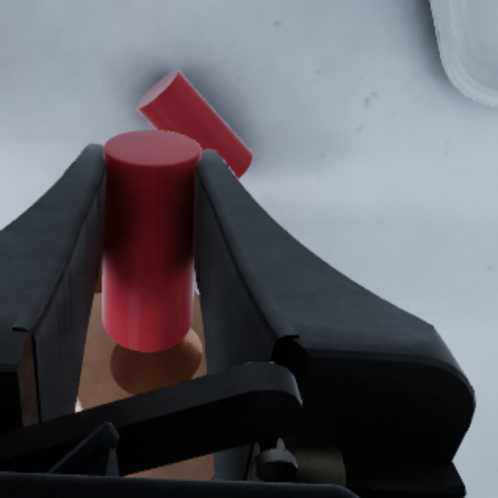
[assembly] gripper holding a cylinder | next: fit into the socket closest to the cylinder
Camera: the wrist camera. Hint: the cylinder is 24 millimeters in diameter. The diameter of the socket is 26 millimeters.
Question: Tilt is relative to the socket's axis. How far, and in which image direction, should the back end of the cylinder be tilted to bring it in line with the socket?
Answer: 11° to the left

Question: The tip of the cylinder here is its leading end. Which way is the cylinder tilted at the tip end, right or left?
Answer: Left

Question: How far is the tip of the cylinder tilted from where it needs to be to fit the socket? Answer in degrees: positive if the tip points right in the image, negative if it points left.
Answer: -11°

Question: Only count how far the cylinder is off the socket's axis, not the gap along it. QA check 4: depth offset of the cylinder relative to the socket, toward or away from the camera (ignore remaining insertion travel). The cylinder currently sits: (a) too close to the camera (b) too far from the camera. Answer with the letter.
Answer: a

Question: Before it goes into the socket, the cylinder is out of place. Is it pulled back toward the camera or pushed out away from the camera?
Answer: Pulled back
